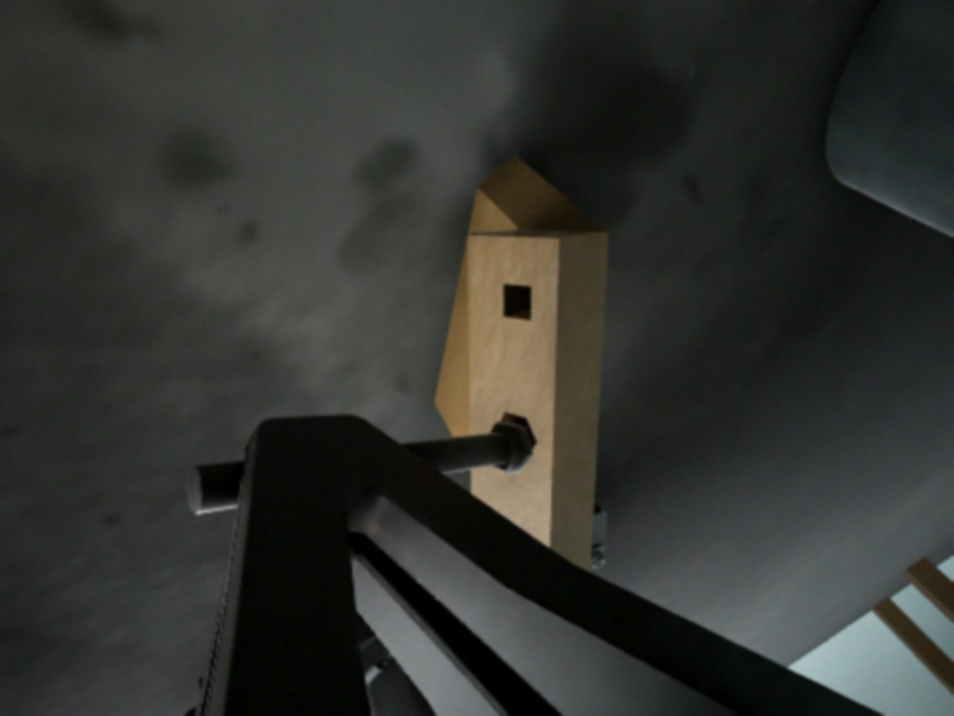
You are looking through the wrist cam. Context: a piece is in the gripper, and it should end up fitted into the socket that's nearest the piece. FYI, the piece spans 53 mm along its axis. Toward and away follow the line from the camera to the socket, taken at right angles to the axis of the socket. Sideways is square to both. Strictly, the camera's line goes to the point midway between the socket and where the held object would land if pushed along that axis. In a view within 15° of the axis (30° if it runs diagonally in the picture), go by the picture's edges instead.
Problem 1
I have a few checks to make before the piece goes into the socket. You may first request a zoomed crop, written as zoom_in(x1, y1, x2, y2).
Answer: zoom_in(370, 350, 640, 620)
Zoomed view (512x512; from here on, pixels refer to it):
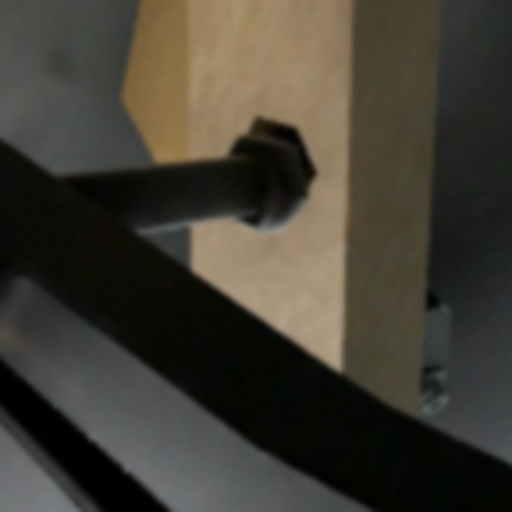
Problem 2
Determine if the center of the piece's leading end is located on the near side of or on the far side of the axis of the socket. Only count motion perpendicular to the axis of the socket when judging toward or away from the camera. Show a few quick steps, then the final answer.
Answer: Leading end at [277, 180], socket at [276, 161]
Gap along the axis ≈ 11.5 mm
Pushed straight in, it lands at [343, 143]
Its miss has a component of 67.5 px to the near side
Scale that way ≈ 7.27 px/mm
Offset = 67.5 / 7.27 = 9.3 mm
Answer: near side
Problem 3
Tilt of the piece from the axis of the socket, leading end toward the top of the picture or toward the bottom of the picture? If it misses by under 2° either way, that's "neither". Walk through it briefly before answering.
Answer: Leading end at [277, 180]
10 mm back along its center line: [198, 191]
If it were straight, that would be at [209, 218]
The difference has a component of 29.5 px toward the top of the picture
At about 11.58 px/mm, that's 29.5 / 11.58 = 2.5 mm
Its rear end leans asin(2.5 / 10) = 14° that way, so its leading end points toward the bottom of the picture
Answer: down
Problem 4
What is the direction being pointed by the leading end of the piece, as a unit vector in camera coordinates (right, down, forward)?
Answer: [0.74, 0.02, 0.68]
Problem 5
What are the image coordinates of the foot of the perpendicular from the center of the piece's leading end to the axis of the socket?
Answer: [208, 197]
